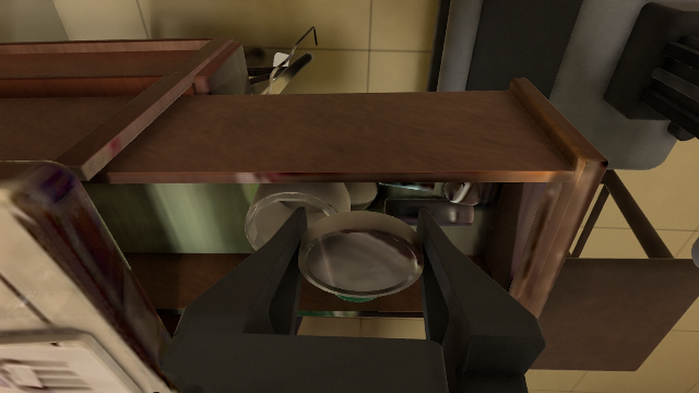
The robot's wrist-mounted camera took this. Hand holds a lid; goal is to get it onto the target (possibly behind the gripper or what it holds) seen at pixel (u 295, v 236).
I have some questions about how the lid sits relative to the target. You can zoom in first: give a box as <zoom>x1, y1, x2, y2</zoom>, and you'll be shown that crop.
<zoom>140, 3, 530, 393</zoom>
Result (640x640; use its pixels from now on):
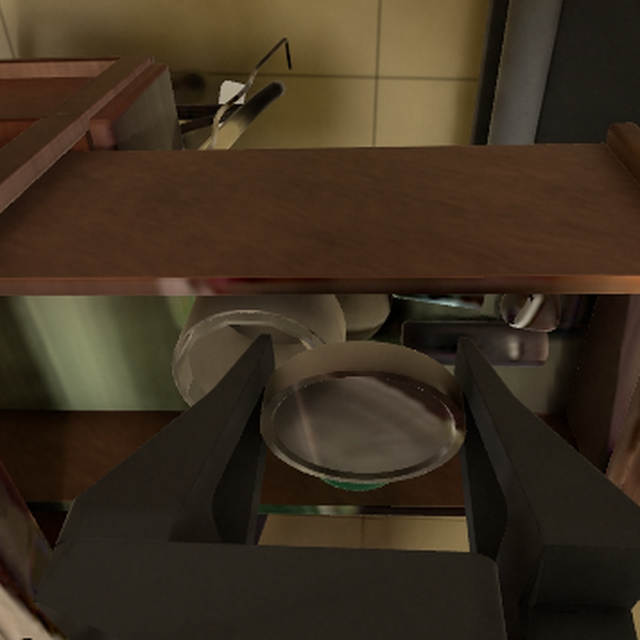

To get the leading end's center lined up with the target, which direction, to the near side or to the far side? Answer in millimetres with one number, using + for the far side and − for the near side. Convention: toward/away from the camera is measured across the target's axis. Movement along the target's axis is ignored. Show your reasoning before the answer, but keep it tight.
Leading end at (362, 405), target at (256, 382)
Gap along the axis ≈ 13.6 mm
Pushed straight on, it lands at (363, 371)
Its miss has a component of 24.4 px to the near side
Scale that way ≈ 2.56 px/mm
Offset = 24.4 / 2.56 = 9.5 mm
So: 9.5

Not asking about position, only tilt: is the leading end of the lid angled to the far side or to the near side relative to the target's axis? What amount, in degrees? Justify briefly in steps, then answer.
If it were straight, the lid would be seen about 45° from end-on
It's seen about 55° from end-on
Its back end leans 55 - 45 = 10° to the far side, so its leading end points to the near side
So: near side, 10°

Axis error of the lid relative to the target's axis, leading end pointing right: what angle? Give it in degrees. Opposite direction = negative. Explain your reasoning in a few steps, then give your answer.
Leading end at (362, 405)
10 mm back along its center line: (362, 437)
If it were straight, that would be at (362, 433)
The difference has a component of 0.8 px right
At about 3.91 px/mm, that's 0.8 / 3.91 = 0.2 mm
Its back end leans asin(0.2 / 10) = 1° that way, so its leading end points left
So: -1
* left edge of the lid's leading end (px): (264, 395)
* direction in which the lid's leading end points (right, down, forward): [0.04, -0.73, 0.68]
